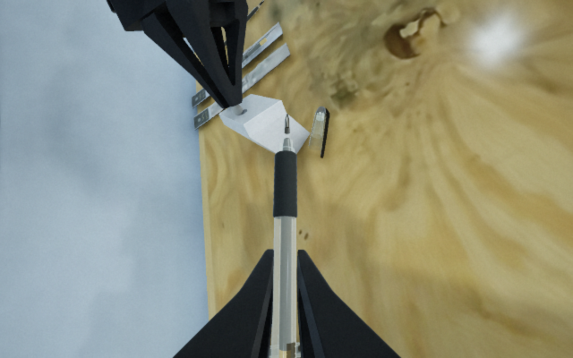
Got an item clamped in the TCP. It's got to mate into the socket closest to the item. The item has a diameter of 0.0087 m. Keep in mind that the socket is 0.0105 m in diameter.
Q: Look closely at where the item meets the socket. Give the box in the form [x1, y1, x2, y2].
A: [200, 60, 300, 160]
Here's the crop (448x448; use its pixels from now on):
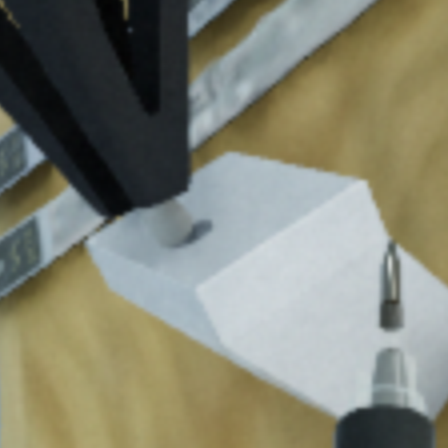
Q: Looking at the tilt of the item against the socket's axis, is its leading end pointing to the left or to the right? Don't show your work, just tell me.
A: Right
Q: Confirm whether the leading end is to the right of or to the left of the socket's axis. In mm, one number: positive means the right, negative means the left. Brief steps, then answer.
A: Leading end at (175, 231), socket at (189, 234)
Gap along the axis ≈ 1.7 mm
Pushed straight in, it lands at (179, 238)
Its miss has a component of 10.5 px to the left
Scale that way ≈ 5.04 px/mm
Offset = 10.5 / 5.04 = 2.1 mm
Final answer: -2.1
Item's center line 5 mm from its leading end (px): (161, 212)
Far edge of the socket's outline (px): (185, 226)
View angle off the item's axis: 60 degrees
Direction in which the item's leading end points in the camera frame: [0.43, 0.52, 0.74]
